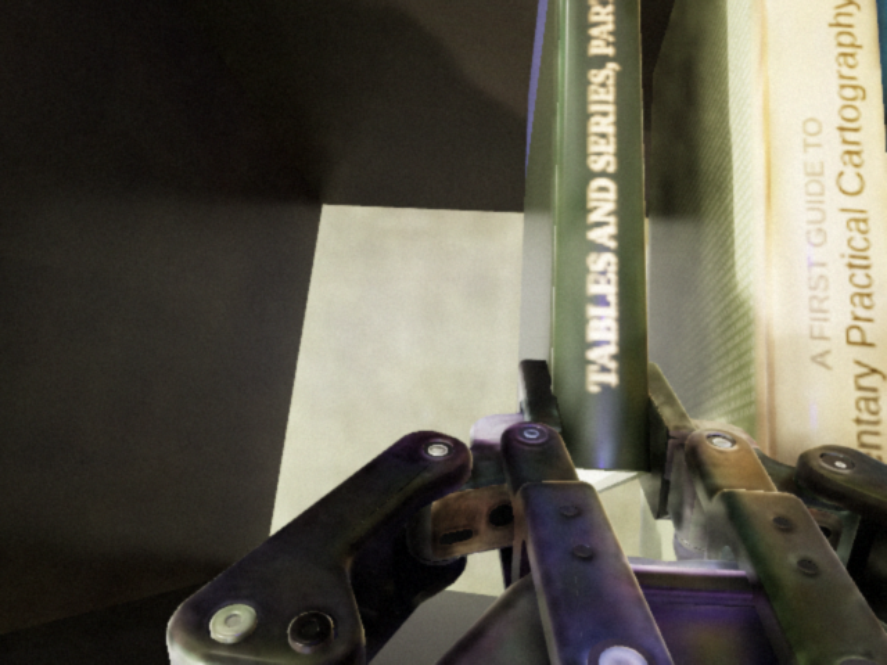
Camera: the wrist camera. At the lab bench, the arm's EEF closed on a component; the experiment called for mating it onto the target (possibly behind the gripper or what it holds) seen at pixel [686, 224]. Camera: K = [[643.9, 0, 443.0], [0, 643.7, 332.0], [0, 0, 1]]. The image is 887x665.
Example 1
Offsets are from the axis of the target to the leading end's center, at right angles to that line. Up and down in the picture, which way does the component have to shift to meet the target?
Down
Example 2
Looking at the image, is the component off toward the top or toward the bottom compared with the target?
It's off toward the top of the image.
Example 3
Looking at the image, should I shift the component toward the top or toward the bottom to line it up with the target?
Shift it toward the bottom of the image.
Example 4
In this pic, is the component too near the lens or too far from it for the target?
Too far
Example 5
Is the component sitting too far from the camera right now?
Yes
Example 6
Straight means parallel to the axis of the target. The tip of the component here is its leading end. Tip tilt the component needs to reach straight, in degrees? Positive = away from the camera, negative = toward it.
-4.3°
